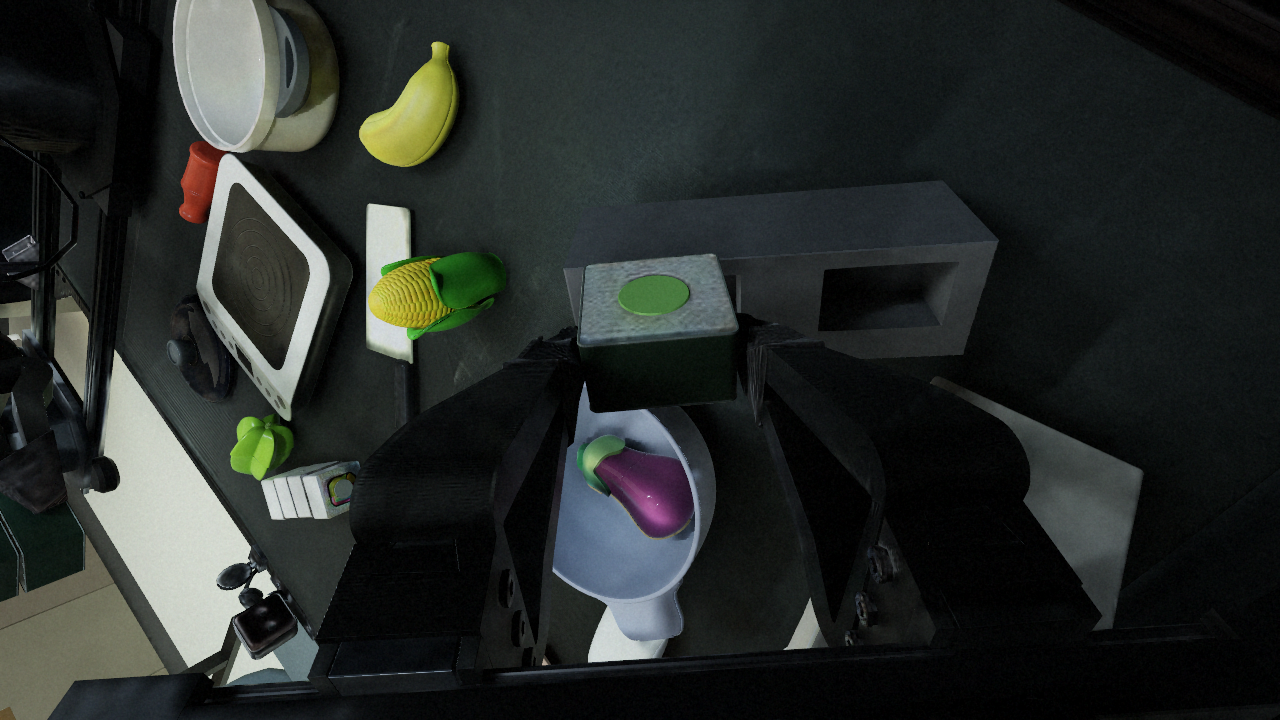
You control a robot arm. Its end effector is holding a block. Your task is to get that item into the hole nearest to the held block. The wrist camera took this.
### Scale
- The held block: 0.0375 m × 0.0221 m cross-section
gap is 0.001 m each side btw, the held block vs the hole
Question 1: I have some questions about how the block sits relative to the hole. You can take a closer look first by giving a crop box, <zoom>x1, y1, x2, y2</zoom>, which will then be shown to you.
<zoom>440, 70, 750, 380</zoom>
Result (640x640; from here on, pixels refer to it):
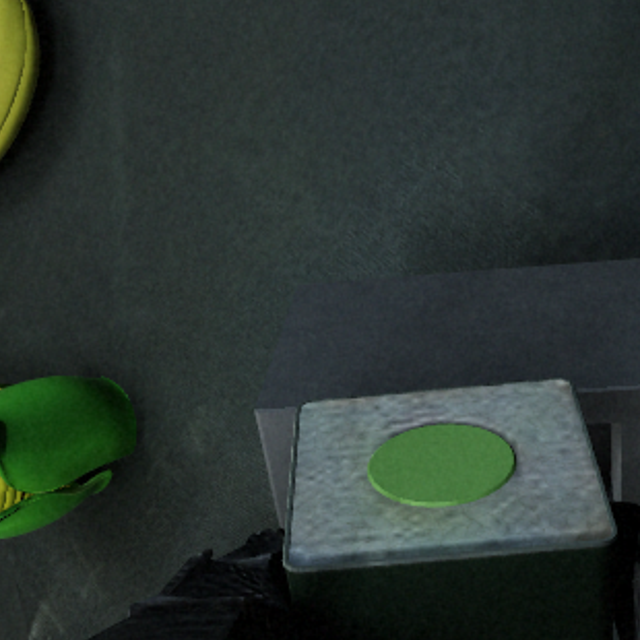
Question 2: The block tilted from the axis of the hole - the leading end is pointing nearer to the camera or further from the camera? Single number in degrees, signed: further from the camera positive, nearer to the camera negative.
0
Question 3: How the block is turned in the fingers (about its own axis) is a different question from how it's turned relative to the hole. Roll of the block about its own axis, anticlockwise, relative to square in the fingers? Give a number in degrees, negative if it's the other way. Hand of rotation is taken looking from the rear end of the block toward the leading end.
+3
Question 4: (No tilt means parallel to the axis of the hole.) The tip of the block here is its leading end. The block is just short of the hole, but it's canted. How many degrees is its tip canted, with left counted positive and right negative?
+6°
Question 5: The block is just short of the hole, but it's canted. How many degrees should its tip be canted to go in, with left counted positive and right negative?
-6°
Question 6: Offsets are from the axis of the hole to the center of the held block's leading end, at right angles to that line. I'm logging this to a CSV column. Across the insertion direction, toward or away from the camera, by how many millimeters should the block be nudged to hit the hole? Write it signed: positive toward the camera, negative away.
-17
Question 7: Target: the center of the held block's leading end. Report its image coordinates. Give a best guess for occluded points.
(439,455)
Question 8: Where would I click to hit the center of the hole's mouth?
(496,494)
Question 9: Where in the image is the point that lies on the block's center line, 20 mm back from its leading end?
(447,538)
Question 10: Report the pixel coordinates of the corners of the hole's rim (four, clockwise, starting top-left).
(365,436), (621,421), (620,548), (384,559)
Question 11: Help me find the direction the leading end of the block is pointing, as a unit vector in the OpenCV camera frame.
[-0.04, -0.63, 0.78]
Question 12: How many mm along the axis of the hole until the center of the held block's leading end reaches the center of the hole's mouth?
17 mm
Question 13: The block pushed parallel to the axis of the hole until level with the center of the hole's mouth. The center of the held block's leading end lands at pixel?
(444,397)
